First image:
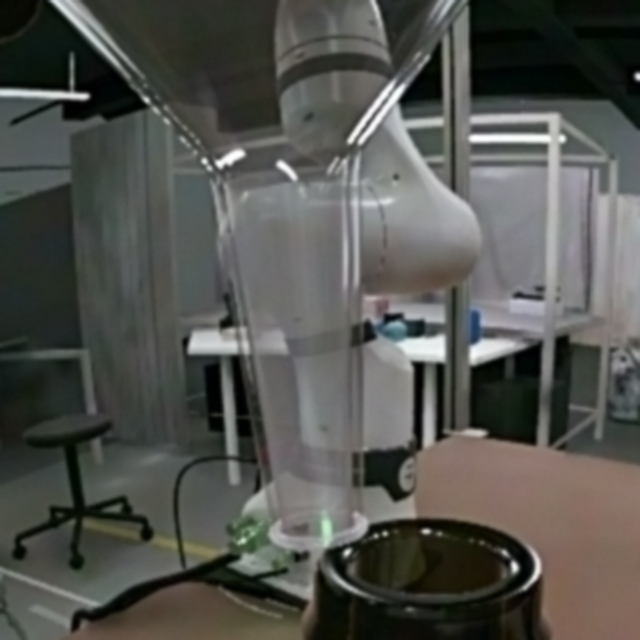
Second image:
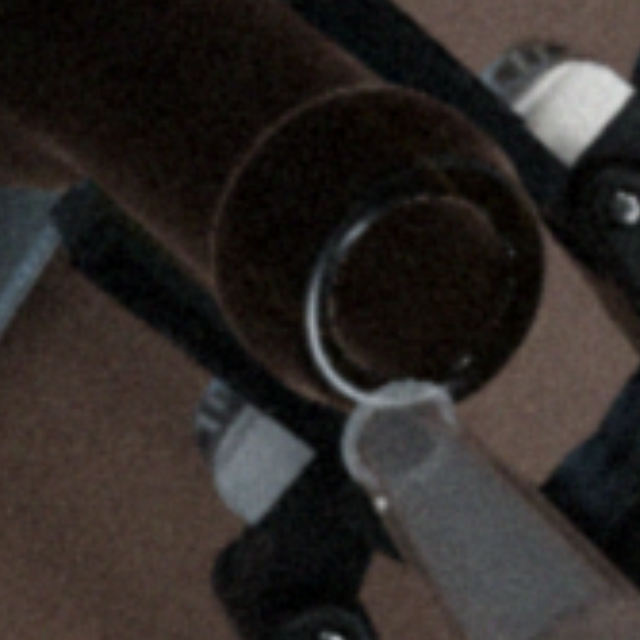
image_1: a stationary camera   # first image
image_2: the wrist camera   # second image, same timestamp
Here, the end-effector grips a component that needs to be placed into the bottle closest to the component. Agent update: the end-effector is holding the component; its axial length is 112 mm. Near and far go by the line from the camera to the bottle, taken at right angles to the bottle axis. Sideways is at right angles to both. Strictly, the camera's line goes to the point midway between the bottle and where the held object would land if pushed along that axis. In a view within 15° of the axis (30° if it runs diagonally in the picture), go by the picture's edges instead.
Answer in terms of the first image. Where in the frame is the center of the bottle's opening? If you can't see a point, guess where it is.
(429, 558)
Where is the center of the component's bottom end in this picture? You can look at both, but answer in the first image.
(319, 534)
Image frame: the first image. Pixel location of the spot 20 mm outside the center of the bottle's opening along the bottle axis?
(432, 400)
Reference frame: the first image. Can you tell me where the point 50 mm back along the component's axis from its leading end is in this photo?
(280, 119)
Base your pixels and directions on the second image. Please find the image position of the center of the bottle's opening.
(425, 292)
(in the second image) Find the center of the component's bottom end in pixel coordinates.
(397, 431)
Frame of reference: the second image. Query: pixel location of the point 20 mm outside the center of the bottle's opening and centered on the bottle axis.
(519, 375)
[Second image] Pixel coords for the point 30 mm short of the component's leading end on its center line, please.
(520, 594)
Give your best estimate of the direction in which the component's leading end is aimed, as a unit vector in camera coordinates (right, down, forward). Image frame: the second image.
[-0.43, -0.38, 0.82]
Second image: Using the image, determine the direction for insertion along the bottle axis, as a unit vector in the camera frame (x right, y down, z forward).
[-0.49, -0.34, 0.80]
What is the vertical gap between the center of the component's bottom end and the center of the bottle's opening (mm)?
3.6 mm
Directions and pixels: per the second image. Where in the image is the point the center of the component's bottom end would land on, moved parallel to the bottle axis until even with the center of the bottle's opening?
(382, 416)
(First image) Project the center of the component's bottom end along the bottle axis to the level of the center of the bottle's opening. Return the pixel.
(320, 561)
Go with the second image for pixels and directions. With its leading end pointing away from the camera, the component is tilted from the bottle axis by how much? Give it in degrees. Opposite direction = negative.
1
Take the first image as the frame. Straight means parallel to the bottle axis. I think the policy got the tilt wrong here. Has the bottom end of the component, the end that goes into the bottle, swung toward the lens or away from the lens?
toward
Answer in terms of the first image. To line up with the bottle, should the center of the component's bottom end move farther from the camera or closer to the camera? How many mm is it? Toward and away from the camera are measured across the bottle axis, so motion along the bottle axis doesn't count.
Farther, 0.6 mm
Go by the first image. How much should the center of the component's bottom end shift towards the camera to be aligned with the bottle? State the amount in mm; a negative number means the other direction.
-0.6
